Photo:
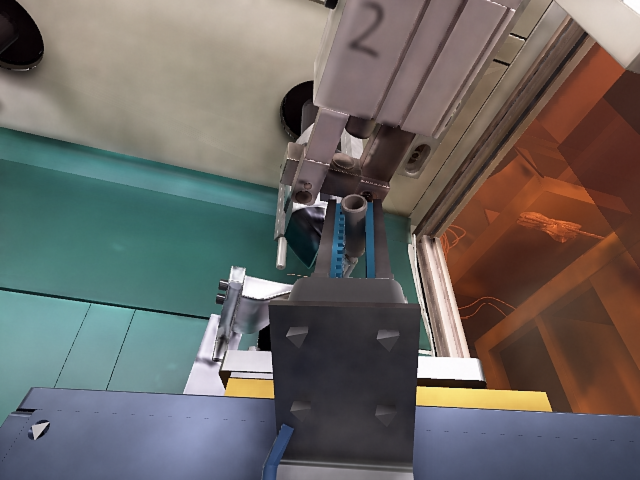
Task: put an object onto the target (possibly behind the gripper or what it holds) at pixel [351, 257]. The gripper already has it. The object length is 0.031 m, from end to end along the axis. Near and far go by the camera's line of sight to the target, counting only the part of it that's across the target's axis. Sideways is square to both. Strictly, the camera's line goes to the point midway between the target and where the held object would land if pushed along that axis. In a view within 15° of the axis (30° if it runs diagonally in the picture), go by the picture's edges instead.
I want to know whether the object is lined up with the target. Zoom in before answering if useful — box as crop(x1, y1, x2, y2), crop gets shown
crop(320, 190, 420, 290)
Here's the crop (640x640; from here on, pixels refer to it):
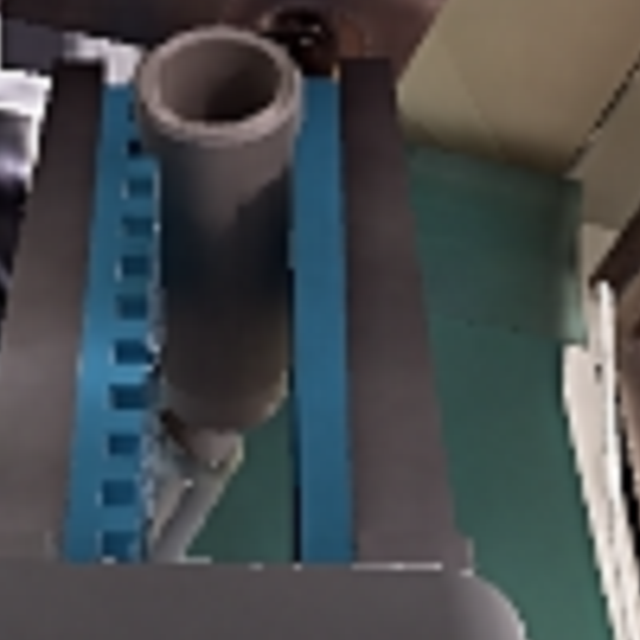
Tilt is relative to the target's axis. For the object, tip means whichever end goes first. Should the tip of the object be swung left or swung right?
It should be swung left.
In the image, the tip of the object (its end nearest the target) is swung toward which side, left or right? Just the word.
right
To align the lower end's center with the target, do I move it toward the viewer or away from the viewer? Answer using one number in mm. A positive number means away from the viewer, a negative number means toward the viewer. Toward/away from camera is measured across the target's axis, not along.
-0.7
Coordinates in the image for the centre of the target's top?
(200, 429)
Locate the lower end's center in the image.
(224, 384)
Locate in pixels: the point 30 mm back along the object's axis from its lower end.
(217, 86)
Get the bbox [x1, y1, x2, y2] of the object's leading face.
[160, 337, 287, 433]
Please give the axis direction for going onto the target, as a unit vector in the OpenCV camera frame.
[-0.29, 0.63, 0.72]
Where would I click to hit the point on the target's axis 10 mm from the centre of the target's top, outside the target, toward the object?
(248, 346)
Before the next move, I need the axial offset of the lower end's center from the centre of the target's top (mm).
4.6 mm
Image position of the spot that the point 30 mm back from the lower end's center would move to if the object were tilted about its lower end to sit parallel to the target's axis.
(385, 104)
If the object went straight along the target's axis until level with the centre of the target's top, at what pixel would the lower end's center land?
(202, 422)
